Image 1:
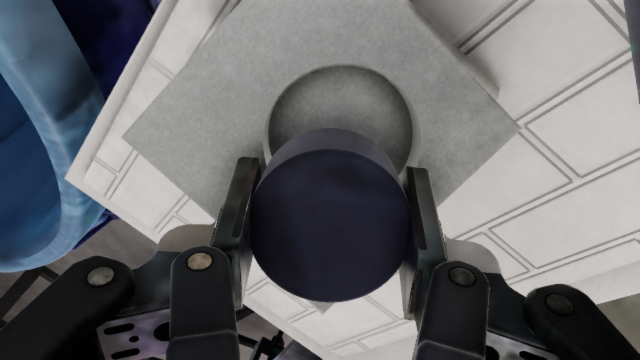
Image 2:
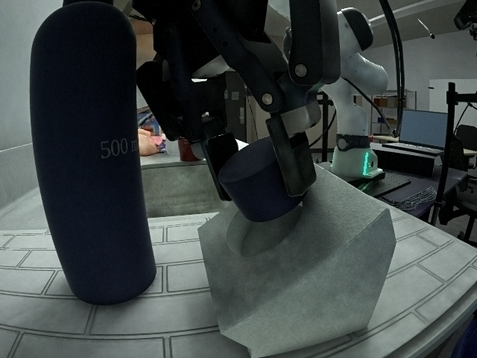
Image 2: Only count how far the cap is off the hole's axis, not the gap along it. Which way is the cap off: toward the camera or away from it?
Away from the camera, 8.5 mm.
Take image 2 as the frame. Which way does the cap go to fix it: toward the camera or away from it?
Toward the camera, 8.5 mm.
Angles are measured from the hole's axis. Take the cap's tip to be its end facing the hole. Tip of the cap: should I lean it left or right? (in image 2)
Right.
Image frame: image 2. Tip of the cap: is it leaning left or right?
Left.
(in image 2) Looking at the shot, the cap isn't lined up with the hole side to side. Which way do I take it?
Left
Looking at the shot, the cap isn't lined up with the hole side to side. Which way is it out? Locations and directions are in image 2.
Right
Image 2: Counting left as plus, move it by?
13.4 mm
